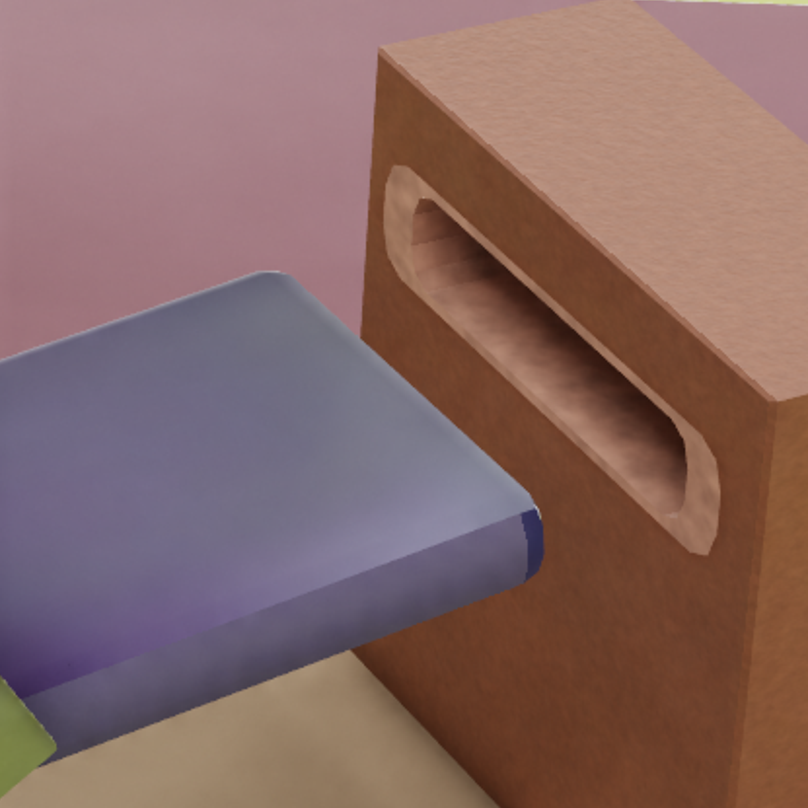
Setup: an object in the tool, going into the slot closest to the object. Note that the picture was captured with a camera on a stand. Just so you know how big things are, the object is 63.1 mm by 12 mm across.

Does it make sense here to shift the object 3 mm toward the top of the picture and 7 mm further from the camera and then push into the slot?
No. Swing the object's rear end 6 degrees toward the top of the picture and 3 degrees nearer to the camera, pivoting on its leading end. Then make that move, and guide it straight in.

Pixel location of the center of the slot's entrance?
(544,353)

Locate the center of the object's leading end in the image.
(418,412)

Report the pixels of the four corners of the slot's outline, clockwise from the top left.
(415,184), (690,436), (681,532), (409,276)

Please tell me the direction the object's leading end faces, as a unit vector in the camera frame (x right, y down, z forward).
[0.84, -0.30, 0.45]

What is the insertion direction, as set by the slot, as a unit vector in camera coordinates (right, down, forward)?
[0.84, -0.20, 0.50]

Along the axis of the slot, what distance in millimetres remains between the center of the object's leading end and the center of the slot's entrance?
21 mm

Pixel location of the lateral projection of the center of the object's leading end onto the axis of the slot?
(387,391)

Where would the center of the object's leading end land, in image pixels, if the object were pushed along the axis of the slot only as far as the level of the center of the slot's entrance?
(576,373)
